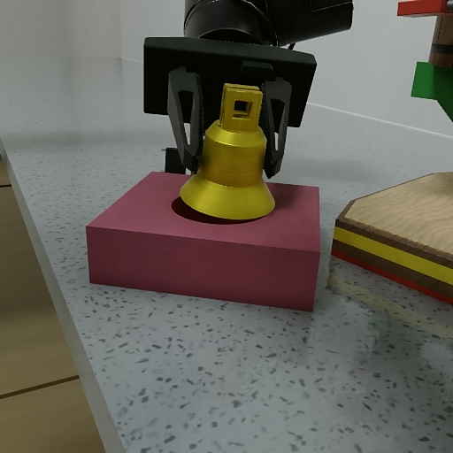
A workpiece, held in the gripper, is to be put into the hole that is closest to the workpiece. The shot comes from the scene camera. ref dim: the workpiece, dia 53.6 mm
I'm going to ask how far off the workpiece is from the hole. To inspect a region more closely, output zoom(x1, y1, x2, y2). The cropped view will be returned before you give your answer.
zoom(110, 80, 350, 320)
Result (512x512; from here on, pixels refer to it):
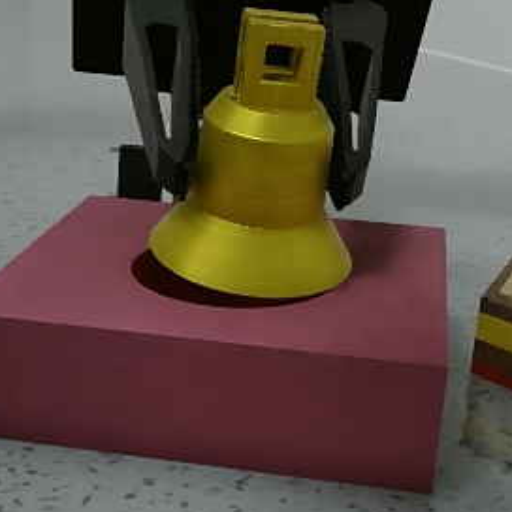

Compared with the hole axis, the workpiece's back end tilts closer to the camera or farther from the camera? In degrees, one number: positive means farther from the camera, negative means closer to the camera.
-7

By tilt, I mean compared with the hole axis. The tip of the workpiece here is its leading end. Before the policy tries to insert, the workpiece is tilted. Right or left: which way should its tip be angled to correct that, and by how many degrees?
Right, 5 degrees
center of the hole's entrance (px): [235, 269]
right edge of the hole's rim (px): [338, 273]
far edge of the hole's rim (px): [237, 237]
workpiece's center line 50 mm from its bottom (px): [277, 62]
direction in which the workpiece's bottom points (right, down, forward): [-0.13, 0.87, 0.48]
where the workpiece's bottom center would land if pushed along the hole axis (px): [250, 265]
